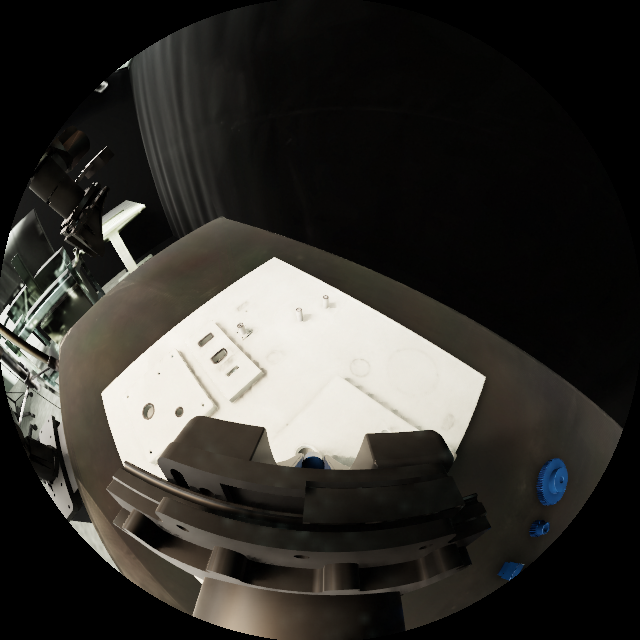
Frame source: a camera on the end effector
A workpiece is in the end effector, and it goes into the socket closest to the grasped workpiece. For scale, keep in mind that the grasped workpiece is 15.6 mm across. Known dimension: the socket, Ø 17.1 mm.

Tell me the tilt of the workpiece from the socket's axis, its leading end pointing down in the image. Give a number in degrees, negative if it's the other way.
-10
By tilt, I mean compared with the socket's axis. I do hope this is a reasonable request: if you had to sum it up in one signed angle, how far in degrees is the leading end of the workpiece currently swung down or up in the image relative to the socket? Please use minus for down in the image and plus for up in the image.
+10°
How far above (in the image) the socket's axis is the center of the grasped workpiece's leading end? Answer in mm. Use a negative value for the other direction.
-5.4
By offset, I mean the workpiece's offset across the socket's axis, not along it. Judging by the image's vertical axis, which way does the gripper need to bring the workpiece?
Up
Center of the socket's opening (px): (305, 454)
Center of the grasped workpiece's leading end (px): (313, 460)
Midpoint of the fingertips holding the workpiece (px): (312, 458)
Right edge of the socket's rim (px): (315, 454)
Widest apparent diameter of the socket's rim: 20 px
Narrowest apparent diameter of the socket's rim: 18 px
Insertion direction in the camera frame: [0.04, 0.65, 0.76]
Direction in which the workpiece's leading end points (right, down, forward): [-0.03, 0.50, 0.87]
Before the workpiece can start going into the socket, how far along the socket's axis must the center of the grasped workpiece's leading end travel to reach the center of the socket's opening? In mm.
Unclear when looking along the axis: roughly 0 to 11 mm. A look from the side would help.
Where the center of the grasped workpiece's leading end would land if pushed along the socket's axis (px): (313, 460)
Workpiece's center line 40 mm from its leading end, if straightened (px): (309, 455)
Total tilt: 11°
